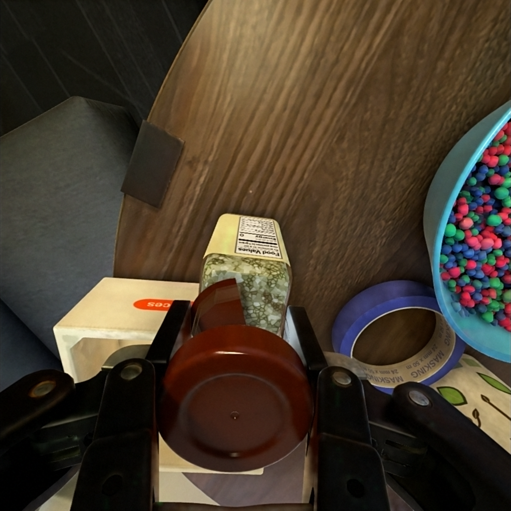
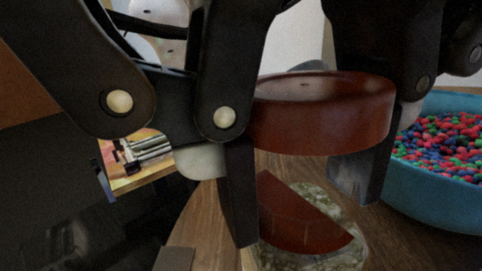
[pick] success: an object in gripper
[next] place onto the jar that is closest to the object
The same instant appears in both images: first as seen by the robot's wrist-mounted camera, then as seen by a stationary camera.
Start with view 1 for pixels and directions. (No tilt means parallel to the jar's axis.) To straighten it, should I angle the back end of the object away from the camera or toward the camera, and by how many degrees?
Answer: Away from the camera, 6 degrees
